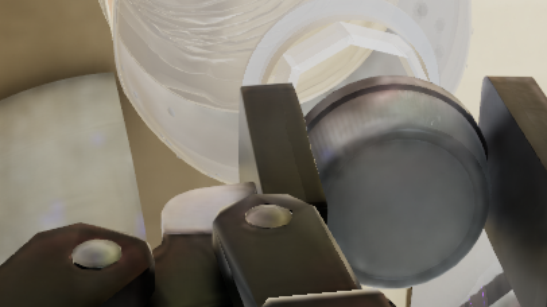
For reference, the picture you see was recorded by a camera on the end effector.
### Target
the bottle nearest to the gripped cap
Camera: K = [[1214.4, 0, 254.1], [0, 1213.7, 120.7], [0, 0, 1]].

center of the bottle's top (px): (356, 116)
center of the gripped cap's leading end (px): (384, 171)
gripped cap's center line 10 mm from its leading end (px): (397, 205)
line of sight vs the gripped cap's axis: 29°
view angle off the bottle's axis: 25°
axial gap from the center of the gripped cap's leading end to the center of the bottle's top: 4 mm
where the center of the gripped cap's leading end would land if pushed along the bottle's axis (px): (376, 160)
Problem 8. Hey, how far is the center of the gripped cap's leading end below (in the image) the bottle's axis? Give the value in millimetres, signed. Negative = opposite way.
7
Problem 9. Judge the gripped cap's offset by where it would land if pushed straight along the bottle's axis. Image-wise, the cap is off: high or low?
Low
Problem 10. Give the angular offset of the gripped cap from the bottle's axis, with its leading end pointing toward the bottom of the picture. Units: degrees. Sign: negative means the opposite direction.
-4
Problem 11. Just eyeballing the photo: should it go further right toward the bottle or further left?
It should go further left.
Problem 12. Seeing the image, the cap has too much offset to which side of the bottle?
The right
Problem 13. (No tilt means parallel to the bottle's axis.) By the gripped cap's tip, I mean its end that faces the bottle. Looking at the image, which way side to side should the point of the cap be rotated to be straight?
Left
